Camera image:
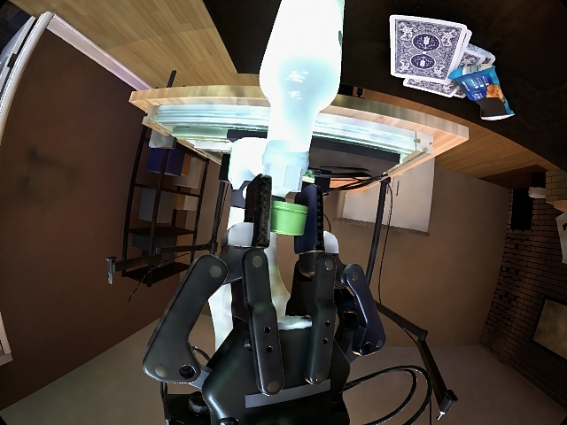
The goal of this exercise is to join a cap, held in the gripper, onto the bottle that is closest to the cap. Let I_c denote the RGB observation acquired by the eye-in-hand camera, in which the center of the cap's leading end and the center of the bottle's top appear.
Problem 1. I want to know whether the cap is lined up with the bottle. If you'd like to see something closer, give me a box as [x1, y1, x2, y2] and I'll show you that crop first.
[240, 150, 340, 250]
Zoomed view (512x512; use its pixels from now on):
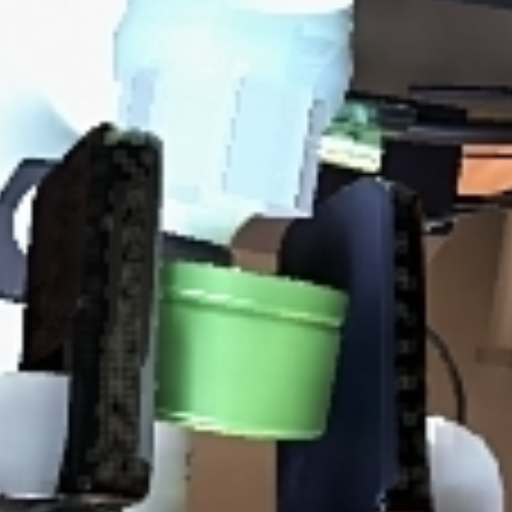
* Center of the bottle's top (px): [207, 198]
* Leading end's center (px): [222, 273]
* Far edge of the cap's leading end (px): [220, 277]
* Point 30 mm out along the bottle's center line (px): [161, 476]
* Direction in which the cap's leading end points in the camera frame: [0.16, -0.99, 0.00]
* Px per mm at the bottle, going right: 9.4
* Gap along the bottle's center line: 7 mm
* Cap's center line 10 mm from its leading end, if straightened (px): [207, 364]
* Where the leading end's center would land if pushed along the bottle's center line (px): [234, 205]

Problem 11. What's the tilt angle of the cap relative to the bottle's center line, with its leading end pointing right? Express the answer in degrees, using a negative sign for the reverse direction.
0

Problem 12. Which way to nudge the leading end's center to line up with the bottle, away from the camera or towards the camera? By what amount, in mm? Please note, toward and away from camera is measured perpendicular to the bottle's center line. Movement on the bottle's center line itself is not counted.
Can't tell exactly from this view: somewhere between 22 mm towards and 1 mm away. I'd look again from closer, or from another side.
